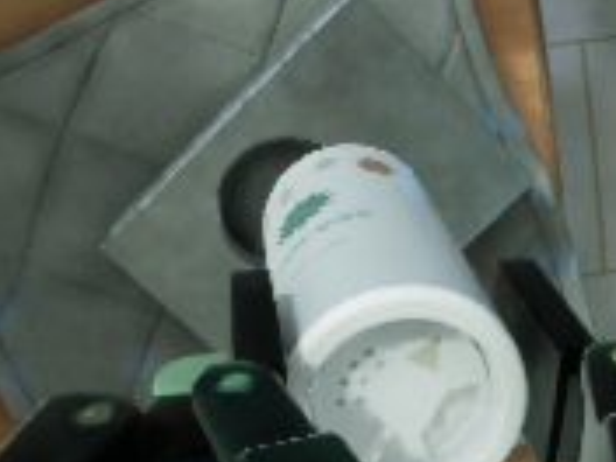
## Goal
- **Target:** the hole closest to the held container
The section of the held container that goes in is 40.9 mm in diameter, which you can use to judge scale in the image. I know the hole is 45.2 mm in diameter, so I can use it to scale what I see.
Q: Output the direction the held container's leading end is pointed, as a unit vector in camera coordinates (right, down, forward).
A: [0.02, -0.49, 0.87]

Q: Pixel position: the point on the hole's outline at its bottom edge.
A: x=285, y=275

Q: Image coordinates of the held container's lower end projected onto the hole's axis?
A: x=297, y=274

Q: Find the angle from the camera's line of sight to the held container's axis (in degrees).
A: 20 degrees

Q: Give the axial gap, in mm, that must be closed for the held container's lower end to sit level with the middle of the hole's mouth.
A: Can't tell exactly from nearly end-on: roughly 54 to 86 mm. A look from the side would help.

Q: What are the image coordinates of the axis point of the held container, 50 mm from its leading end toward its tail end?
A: x=374, y=310

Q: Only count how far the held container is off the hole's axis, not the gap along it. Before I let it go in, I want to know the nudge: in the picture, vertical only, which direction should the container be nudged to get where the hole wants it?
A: Down

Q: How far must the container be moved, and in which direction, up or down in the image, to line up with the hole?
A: 12.7 mm down

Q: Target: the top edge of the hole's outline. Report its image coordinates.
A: x=288, y=137

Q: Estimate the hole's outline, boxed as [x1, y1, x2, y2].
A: [216, 137, 358, 275]

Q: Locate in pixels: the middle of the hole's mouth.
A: x=287, y=207

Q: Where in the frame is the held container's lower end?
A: x=347, y=225

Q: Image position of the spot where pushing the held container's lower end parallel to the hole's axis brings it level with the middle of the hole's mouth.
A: x=326, y=169

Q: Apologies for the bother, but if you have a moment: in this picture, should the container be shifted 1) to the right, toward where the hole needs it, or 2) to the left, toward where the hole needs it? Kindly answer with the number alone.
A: 2

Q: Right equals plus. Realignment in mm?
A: -12.0 mm

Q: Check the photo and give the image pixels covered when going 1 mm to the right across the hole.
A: 3.2

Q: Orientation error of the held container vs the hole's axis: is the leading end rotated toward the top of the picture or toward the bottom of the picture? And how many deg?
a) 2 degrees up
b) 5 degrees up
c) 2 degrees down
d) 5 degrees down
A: b

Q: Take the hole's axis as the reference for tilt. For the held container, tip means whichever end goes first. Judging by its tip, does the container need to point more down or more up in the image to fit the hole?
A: down

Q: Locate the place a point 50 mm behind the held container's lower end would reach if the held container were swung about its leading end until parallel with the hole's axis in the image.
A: x=371, y=289
